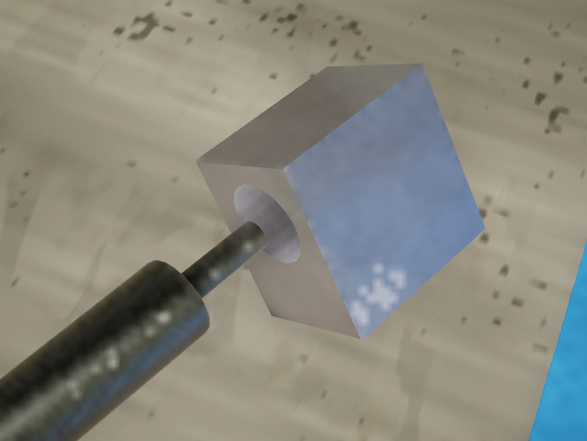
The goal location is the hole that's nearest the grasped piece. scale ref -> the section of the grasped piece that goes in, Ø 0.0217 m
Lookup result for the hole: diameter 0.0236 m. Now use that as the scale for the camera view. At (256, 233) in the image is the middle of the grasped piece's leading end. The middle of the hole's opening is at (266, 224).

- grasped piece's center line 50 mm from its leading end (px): (103, 357)
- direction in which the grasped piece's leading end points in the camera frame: [0.70, -0.57, 0.42]
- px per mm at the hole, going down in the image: 3.9
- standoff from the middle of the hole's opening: 3.7 mm
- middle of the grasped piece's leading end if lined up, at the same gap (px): (256, 232)
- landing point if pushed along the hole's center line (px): (267, 225)
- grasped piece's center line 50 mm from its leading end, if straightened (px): (104, 352)

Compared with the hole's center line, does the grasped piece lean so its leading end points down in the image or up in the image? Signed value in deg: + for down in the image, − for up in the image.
-0.9

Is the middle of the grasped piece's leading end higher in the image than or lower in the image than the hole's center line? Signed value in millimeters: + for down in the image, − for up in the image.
0.3

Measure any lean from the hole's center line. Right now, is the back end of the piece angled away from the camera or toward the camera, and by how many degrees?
Away from the camera, 3.5 degrees
